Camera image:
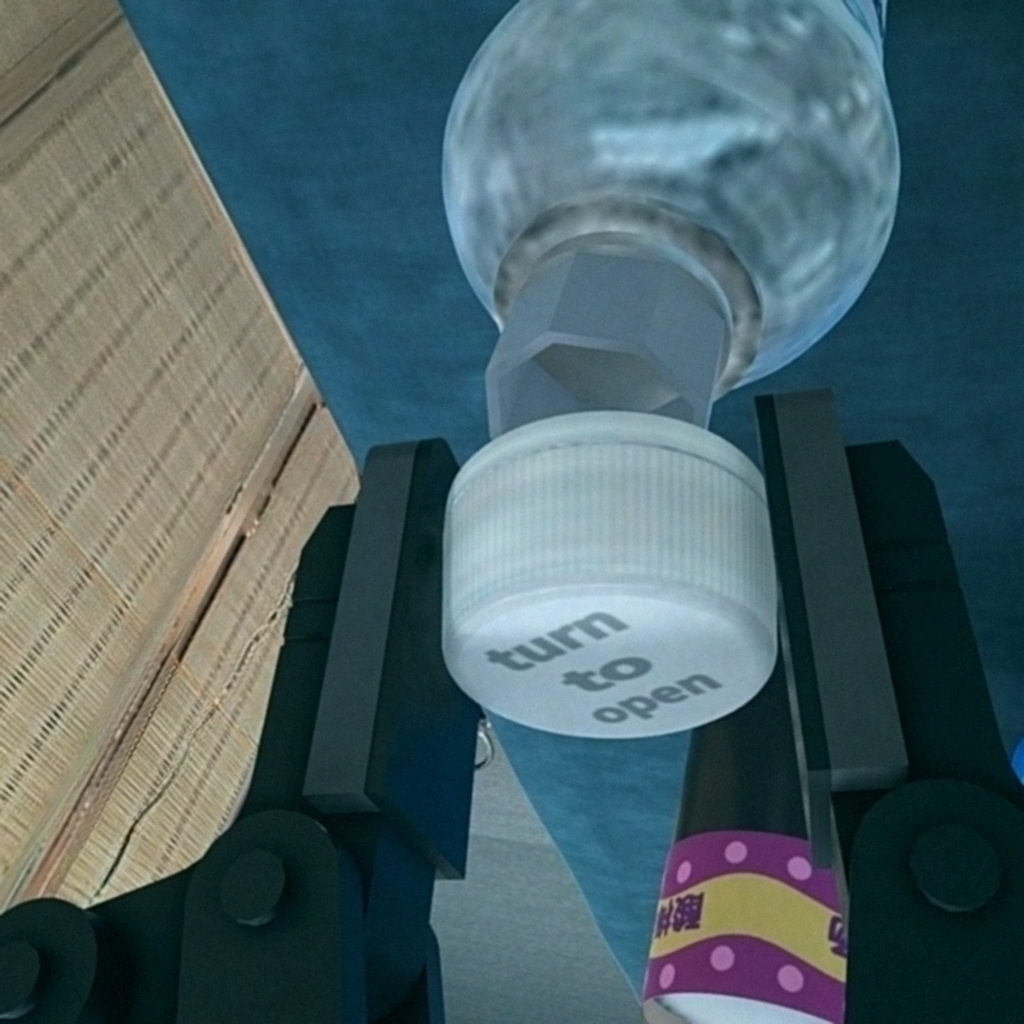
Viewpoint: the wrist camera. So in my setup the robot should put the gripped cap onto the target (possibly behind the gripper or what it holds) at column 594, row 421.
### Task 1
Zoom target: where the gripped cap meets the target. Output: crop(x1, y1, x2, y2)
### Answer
crop(380, 140, 900, 660)
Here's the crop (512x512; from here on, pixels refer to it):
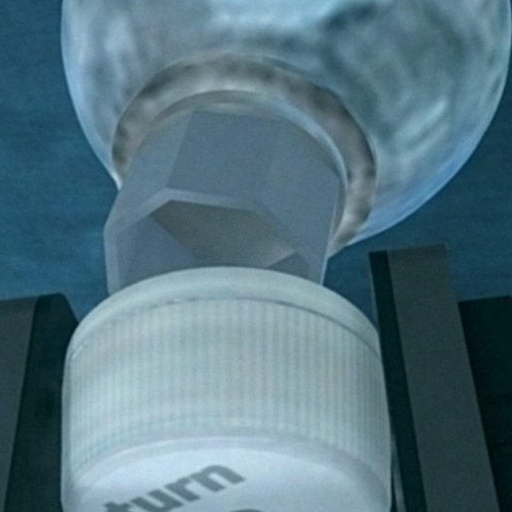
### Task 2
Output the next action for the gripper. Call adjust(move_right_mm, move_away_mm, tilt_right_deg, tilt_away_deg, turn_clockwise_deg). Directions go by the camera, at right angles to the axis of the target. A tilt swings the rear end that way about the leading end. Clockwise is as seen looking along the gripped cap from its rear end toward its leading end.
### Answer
adjust(-3.9, 2.8, -12, -1, 0)
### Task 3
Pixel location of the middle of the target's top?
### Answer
(210, 277)
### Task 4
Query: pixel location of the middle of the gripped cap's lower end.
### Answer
(223, 371)
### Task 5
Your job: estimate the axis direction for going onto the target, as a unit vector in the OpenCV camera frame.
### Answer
[0.25, -0.75, 0.62]
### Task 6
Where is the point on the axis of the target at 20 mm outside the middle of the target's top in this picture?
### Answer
(169, 419)
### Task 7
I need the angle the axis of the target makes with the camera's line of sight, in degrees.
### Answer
46
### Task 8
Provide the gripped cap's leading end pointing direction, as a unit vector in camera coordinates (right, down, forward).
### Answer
[0.06, -0.80, 0.60]
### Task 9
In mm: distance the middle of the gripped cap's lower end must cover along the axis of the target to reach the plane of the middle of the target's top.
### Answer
14.7 mm
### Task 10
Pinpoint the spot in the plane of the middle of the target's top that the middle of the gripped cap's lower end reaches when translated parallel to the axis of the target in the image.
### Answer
(250, 269)
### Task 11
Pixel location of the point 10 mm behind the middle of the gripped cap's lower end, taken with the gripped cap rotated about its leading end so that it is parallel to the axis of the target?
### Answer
(202, 452)
